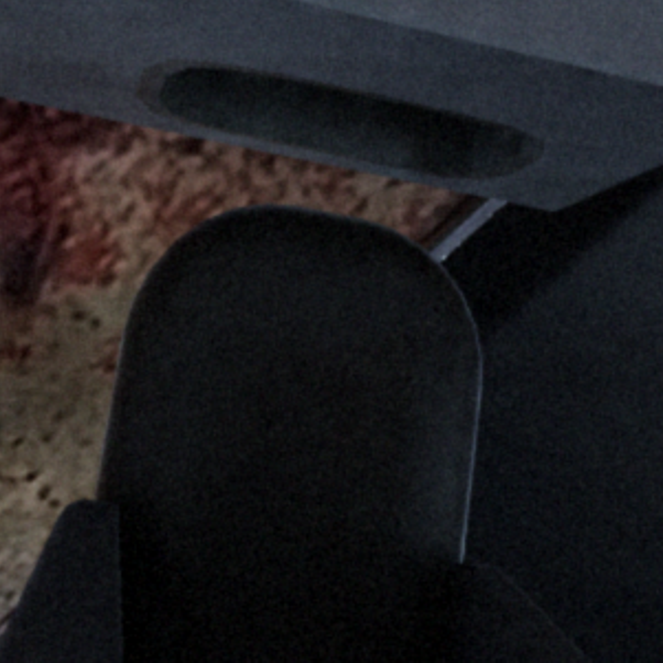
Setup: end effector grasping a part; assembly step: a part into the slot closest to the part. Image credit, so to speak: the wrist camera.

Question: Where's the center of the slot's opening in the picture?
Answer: (340, 124)
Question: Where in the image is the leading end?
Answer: (322, 217)
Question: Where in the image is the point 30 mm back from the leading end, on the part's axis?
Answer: (268, 597)
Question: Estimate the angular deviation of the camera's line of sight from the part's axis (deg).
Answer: 77.2°
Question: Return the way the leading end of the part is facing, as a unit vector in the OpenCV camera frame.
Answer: [0.15, -0.97, 0.19]
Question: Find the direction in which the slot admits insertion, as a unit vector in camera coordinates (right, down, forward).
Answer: [0.15, -0.96, 0.22]
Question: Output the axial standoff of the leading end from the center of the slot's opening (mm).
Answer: 9 mm
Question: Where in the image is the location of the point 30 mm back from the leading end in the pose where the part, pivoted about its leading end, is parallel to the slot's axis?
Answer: (270, 599)
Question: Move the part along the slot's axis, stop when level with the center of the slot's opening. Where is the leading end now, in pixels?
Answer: (336, 116)
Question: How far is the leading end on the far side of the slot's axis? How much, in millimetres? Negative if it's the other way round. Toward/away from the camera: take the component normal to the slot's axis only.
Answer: -2
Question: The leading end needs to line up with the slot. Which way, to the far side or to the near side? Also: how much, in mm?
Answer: far side, 2 mm
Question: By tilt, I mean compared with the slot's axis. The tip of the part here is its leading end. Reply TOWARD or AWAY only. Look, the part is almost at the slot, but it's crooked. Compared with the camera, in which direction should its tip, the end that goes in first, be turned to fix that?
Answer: AWAY
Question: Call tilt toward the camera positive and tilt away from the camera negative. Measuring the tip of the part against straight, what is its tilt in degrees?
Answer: +1.8°
